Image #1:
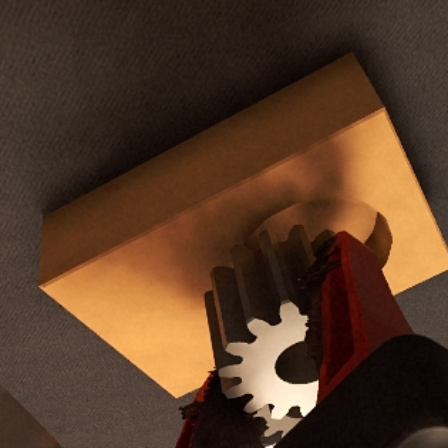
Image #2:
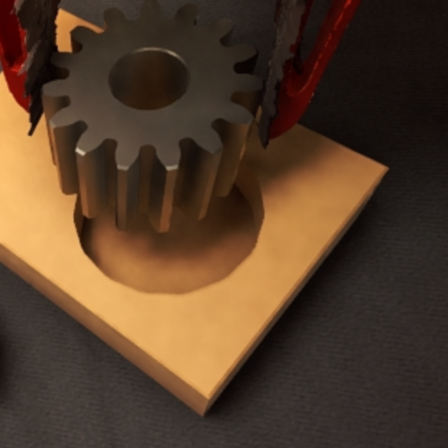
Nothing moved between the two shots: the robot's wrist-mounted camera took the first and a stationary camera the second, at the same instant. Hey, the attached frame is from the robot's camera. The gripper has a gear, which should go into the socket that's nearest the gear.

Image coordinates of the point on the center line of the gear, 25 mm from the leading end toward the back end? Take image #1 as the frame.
[306, 360]

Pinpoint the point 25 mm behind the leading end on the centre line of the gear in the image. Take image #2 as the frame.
[148, 80]

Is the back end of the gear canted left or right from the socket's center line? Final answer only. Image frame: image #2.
right

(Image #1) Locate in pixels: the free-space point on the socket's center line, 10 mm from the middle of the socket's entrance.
[325, 285]

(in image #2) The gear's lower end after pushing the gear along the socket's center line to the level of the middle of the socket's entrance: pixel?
[145, 173]

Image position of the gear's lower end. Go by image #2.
[143, 153]

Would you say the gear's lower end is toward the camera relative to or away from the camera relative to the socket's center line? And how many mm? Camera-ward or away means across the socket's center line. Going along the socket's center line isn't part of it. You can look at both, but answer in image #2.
away, 10 mm

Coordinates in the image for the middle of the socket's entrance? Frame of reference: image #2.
[165, 208]

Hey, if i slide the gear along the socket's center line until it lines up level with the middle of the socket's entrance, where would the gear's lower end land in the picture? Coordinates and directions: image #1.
[277, 263]

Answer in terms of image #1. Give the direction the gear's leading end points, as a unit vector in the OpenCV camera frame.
[-0.21, -0.59, 0.78]

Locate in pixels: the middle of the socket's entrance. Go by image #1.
[316, 258]

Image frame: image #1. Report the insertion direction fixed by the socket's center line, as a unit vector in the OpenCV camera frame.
[-0.22, -0.66, 0.72]

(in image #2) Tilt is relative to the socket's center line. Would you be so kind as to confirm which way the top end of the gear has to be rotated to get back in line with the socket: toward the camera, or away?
Toward

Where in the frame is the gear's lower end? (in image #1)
[284, 287]

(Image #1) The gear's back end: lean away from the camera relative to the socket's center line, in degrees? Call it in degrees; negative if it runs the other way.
-5

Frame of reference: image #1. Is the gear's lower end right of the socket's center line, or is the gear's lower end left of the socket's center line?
left

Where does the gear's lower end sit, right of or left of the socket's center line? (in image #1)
left

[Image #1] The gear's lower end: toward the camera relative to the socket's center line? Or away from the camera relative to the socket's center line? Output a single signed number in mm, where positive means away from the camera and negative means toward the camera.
-3
